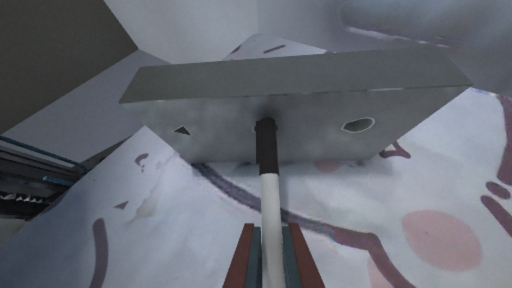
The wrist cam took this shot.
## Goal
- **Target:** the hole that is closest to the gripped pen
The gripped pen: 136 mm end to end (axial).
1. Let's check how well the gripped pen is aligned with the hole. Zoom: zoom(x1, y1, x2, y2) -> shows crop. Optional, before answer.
zoom(210, 80, 350, 220)
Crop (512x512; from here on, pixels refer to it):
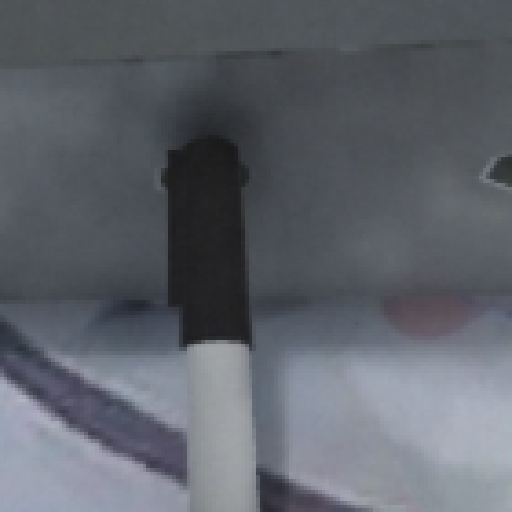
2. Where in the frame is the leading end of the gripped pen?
[203, 149]
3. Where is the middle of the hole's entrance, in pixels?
[204, 177]
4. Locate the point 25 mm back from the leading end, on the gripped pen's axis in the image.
[208, 290]
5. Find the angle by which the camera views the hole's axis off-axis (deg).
55
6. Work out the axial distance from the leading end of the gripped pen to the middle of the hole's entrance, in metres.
0.0019
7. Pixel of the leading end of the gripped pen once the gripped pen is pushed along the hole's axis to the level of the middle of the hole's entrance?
[203, 140]
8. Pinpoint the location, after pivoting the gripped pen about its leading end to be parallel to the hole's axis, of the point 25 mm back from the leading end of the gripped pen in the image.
[205, 283]
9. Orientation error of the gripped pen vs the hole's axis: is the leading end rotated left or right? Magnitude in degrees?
1° left
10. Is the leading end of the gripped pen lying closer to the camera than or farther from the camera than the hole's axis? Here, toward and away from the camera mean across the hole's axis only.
Closer
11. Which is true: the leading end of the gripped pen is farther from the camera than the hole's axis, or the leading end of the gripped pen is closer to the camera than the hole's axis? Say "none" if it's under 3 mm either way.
Closer
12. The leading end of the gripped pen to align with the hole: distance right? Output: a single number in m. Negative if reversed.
+0.0002
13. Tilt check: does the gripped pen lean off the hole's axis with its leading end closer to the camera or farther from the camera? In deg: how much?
6° closer
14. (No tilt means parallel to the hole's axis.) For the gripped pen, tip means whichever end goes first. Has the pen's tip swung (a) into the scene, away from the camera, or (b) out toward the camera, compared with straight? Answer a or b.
b
